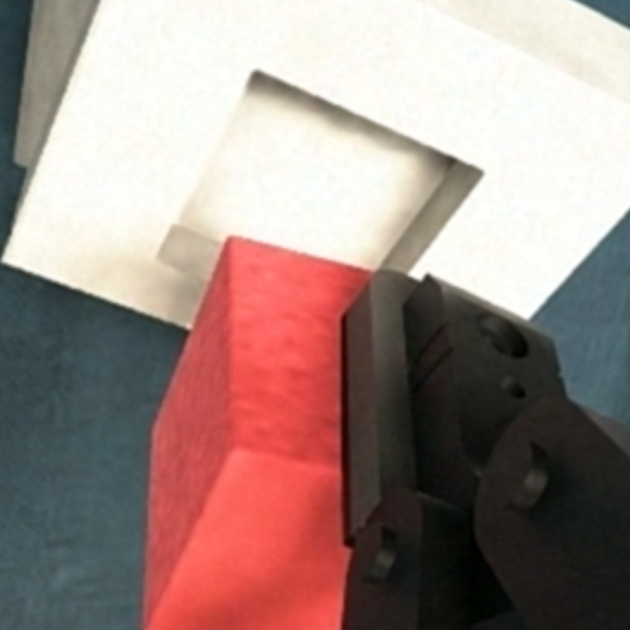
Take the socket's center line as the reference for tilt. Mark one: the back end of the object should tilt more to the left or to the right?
left

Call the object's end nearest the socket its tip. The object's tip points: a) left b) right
a

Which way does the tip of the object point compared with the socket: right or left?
Left

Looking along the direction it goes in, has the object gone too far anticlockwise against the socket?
Yes

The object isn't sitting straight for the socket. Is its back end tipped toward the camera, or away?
Toward

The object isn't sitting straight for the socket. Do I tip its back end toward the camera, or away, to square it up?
Away

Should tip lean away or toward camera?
toward
